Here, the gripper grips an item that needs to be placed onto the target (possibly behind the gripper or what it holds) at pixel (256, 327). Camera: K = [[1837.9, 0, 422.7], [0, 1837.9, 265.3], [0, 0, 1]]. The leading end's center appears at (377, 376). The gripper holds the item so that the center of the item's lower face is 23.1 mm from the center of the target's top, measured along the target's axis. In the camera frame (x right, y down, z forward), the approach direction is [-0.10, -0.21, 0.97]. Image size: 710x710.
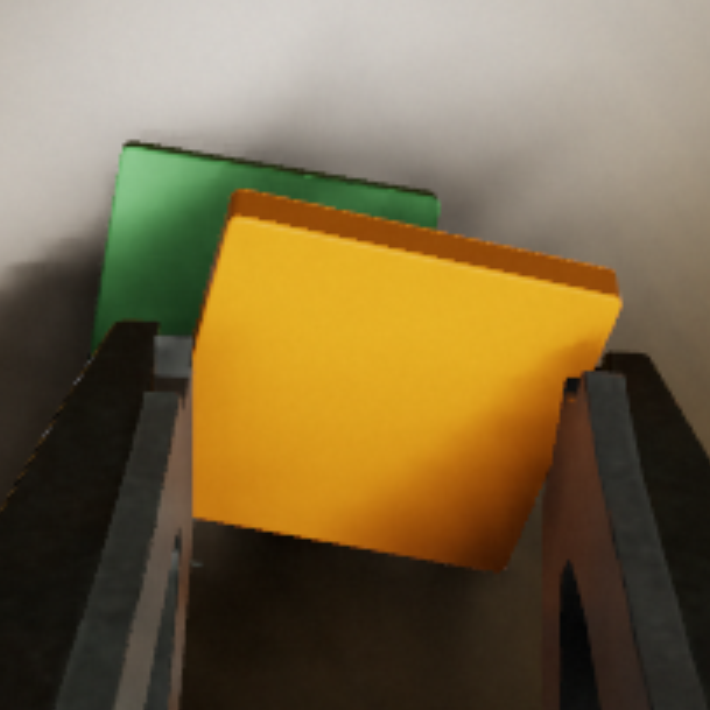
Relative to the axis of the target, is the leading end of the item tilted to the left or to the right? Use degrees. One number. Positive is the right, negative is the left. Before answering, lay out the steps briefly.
Leading end at (377, 376)
10 mm back along its center line: (379, 482)
If it were straight, that would be at (389, 422)
The difference has a component of 9.7 px to the left
At about 16.51 px/mm, that's 9.7 / 16.51 = 0.6 mm
Its tail end leans asin(0.6 / 10) = 3° that way, so its leading end points to the right
Answer: 3
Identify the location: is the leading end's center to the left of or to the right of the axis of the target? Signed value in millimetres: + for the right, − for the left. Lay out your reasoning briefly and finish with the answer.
Leading end at (377, 376), target at (256, 327)
Gap along the axis ≈ 23.1 mm
Pushed straight on, it lands at (355, 295)
Its miss has a component of 99.4 px to the right
Scale that way ≈ 12.94 px/mm
Offset = 99.4 / 12.94 = 7.7 mm
Answer: 7.7
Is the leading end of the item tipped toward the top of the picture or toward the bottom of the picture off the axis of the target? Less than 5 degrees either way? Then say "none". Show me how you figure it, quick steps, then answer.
Leading end at (377, 376)
10 mm back along its center line: (379, 482)
If it were straight, that would be at (389, 422)
The difference has a component of 64.6 px toward the bottom of the picture
At about 15.8 px/mm, that's 64.6 / 15.8 = 4.1 mm
Its tail end leans asin(4.1 / 10) = 24° that way, so its leading end points toward the top of the picture
Answer: Up
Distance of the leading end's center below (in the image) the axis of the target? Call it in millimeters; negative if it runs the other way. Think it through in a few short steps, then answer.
Leading end at (377, 376), target at (256, 327)
Gap along the axis ≈ 23.1 mm
Pushed straight on, it lands at (355, 295)
Its miss has a component of 29.7 px toward the top of the picture
Scale that way ≈ 12.55 px/mm
Offset = 29.7 / 12.55 = 2.4 mm
Answer: -2.4
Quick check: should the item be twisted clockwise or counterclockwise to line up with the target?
counterclockwise
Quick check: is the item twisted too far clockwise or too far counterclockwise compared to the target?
clockwise
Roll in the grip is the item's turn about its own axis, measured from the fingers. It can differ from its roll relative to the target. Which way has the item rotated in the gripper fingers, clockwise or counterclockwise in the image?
Clockwise
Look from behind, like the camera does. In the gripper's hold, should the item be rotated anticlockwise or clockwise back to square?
It should be rotated anticlockwise by 12 degrees.
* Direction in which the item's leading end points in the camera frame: [-0.03, -0.60, 0.80]
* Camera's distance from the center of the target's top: 14.3 cm
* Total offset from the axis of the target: 8.0 mm
